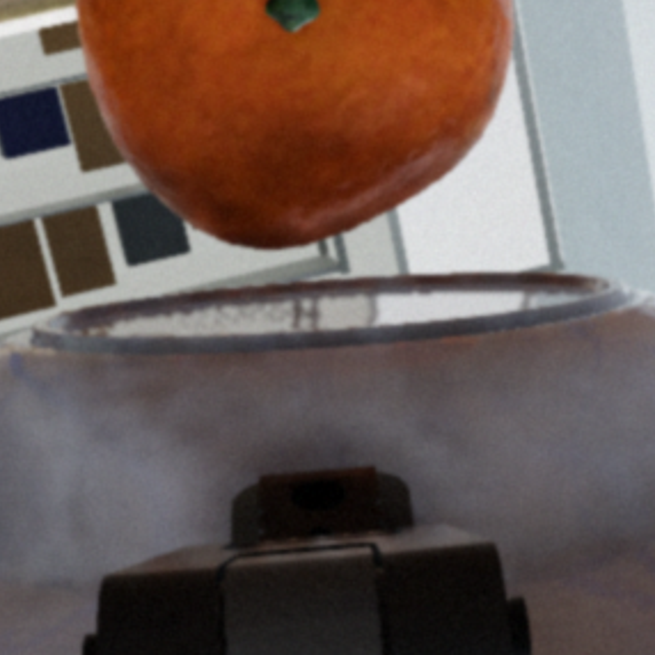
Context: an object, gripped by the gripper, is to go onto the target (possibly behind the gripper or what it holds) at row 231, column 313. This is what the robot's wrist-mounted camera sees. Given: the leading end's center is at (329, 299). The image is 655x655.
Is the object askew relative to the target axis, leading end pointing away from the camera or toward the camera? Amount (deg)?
away, 5.5°

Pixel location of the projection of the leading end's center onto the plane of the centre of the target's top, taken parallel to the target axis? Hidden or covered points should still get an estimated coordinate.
(315, 235)

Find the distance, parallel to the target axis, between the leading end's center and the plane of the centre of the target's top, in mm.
12 mm

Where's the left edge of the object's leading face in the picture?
(33, 320)

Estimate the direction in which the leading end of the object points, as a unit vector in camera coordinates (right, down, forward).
[-0.07, -0.98, -0.17]

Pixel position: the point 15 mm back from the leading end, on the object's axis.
(335, 384)

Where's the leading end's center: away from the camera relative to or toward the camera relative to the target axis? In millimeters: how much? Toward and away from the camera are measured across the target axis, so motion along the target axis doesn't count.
Can't tell exactly from this view: probably between 13 mm toward and 0 mm. A closer look or another angle would help.
